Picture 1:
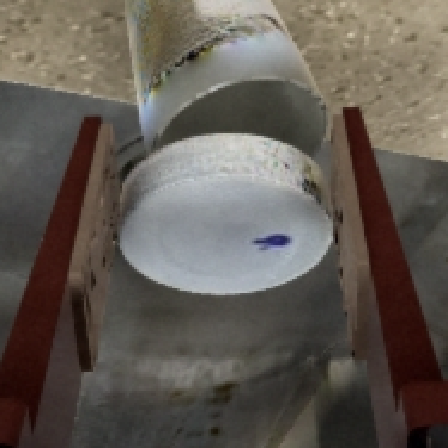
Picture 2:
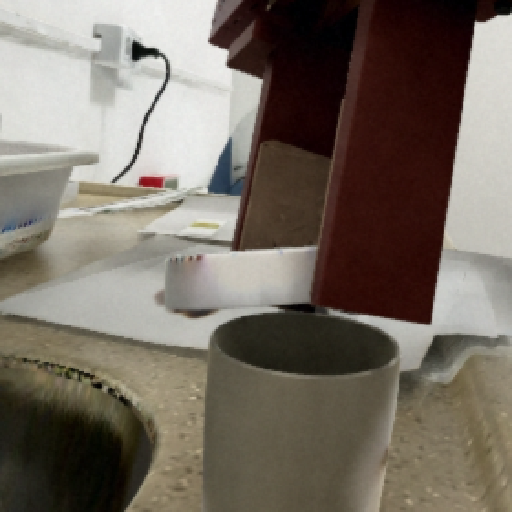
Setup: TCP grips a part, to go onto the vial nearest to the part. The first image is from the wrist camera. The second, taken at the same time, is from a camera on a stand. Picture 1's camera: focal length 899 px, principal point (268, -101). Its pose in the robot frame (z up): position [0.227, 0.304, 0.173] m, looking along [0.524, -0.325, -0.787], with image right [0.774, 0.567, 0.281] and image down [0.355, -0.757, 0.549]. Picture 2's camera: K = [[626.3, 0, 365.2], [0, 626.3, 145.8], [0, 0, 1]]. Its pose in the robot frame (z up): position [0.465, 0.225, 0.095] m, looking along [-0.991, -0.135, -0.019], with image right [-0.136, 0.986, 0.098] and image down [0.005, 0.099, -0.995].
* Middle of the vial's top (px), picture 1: (241, 144)
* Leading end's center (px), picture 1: (225, 197)
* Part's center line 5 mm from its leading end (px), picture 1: (226, 218)
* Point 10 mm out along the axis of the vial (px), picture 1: (254, 182)
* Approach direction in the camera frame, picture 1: [-0.28, -0.55, 0.79]
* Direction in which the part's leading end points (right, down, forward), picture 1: [-0.04, -0.61, 0.79]
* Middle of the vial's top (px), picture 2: (307, 339)
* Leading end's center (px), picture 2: (272, 298)
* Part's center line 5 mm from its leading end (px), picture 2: (271, 274)
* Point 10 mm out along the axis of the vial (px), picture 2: (312, 290)
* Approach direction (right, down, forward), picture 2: [-0.10, 1.00, 0.02]
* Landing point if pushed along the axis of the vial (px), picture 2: (269, 332)
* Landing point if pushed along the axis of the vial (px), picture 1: (217, 170)

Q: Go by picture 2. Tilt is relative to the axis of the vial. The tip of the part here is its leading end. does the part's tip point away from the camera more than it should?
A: no

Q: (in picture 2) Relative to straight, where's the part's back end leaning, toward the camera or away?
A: It's leaning away from the camera.

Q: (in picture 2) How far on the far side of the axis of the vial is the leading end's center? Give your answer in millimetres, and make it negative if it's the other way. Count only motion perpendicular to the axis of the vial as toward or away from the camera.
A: 2.5

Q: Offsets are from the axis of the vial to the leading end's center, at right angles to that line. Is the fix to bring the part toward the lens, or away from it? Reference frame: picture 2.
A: Toward the lens, 2.5 mm.

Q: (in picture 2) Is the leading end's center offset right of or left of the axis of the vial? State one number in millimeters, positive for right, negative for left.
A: -7.9

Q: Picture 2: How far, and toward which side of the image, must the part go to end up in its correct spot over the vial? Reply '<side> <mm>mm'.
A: right 7.9mm
